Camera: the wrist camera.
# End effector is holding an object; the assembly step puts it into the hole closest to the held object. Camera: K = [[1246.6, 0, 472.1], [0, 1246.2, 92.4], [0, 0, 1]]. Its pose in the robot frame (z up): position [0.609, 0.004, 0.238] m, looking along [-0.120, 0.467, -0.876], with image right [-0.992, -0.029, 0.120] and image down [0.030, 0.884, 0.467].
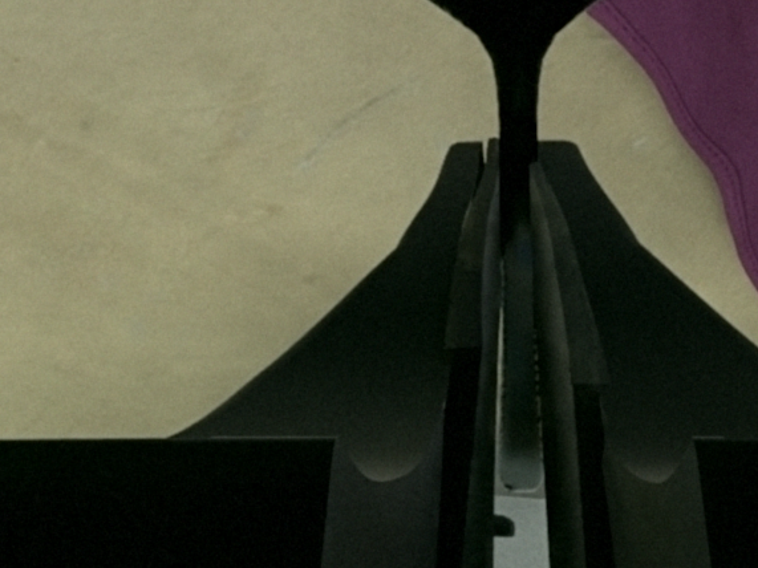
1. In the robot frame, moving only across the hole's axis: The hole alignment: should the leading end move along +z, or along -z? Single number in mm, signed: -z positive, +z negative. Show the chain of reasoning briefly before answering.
Move right ≈ -3.0 mm, along [-0.98, 0.21, 0.00]
Move down in the image ≈ 3.2 mm, along [0.09, 0.46, 0.88]
z: -3.0 × 0.0 + 3.2 × 0.88 = 2.8 mm
Answer: -2.8
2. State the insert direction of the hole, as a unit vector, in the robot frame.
[0.19, 0.86, -0.47]
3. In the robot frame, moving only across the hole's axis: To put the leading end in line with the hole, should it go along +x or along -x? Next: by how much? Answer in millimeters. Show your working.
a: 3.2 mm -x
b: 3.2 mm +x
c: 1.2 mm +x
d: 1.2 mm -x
Move right ≈ -3.0 mm, along [-0.98, 0.21, 0.00]
Move down in the image ≈ 3.2 mm, along [0.09, 0.46, 0.88]
x: -3.0 × -0.98 + 3.2 × 0.09 = 3.2 mm
Answer: b
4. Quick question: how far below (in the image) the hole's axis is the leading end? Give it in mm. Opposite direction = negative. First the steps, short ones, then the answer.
Leading end at (521, 489), hole at (487, 524)
Gap along the axis ≈ 13.8 mm
Pushed straight in, it lands at (501, 509)
Its miss has a component of 16.1 px up in the image
Scale that way ≈ 4.96 px/mm
Offset = 16.1 / 4.96 = 3.2 mm
Answer: -3.2
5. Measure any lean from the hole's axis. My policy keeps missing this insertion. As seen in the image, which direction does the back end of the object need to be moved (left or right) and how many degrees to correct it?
Right, 17 degrees
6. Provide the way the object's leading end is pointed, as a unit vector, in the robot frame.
[-0.11, 0.88, -0.46]
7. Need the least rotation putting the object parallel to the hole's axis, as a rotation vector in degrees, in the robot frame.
[-1, -8, -15]
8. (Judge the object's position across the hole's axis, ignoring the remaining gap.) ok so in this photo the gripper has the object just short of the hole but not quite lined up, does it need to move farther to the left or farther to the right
farther to the left
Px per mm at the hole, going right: 4.7
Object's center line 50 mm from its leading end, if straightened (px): (611, 399)
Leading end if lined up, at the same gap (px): (507, 505)
